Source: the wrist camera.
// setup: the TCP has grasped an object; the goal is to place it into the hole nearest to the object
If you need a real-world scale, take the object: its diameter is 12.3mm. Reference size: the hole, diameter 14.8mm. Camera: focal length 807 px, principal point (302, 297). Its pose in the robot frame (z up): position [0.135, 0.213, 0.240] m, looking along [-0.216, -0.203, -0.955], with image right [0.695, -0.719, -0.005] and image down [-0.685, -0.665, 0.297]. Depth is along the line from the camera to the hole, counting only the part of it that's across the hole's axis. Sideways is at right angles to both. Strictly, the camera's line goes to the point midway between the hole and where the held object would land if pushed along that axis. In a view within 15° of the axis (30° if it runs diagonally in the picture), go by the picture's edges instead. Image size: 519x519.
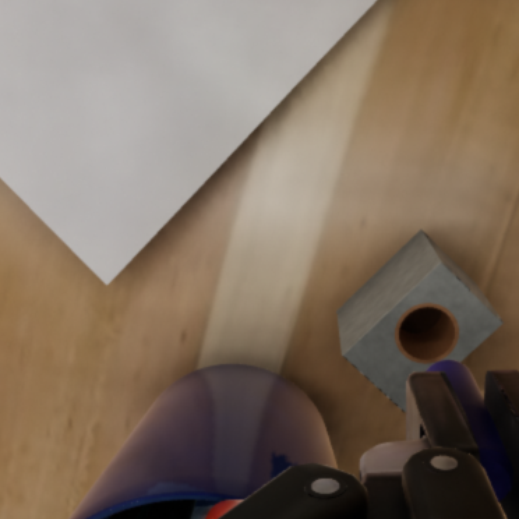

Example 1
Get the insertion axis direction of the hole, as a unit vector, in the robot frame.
[0.00, 0.00, -1.00]
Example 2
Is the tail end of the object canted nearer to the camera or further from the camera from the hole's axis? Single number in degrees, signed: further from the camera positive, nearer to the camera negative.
-1
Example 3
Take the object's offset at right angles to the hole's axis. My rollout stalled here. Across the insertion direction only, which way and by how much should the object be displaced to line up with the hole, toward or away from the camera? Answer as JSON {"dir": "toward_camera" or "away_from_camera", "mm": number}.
{"dir": "toward_camera", "mm": 2.0}
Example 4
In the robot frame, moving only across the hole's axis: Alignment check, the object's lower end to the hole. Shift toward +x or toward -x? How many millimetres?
1.0 mm +x
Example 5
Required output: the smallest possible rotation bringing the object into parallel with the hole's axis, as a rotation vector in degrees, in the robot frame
[1, 0, 0]
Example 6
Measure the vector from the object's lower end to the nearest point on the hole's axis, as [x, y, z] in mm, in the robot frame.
[1.0, 1.8, 0.0]
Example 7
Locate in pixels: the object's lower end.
(446, 383)
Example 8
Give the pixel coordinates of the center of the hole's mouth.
(426, 333)
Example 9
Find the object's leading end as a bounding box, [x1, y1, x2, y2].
[420, 358, 473, 408]
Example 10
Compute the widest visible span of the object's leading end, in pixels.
54
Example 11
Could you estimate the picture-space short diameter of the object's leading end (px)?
49
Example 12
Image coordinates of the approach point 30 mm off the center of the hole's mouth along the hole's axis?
(445, 378)
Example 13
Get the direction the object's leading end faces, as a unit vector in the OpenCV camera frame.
[0.02, -0.28, 0.96]
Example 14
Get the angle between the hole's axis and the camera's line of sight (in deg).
21
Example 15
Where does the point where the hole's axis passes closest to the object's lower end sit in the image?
(444, 375)
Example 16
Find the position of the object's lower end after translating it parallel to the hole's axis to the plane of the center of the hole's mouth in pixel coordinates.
(428, 340)
